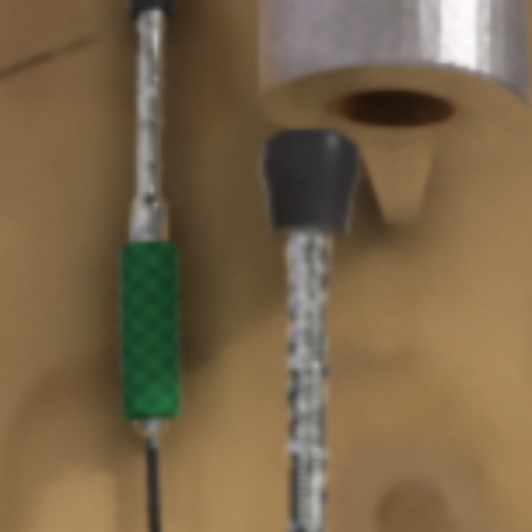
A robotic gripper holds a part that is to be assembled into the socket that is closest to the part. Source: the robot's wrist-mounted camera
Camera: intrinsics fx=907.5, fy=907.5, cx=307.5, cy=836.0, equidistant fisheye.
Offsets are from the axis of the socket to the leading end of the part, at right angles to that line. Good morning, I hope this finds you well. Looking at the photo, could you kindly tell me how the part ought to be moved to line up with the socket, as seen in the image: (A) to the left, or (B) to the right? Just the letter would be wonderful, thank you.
B

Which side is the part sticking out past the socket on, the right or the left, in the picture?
left

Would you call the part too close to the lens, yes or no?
Yes

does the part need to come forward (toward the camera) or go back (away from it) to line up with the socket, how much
back, 6 mm

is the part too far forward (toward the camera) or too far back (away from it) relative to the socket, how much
too far forward, 6 mm
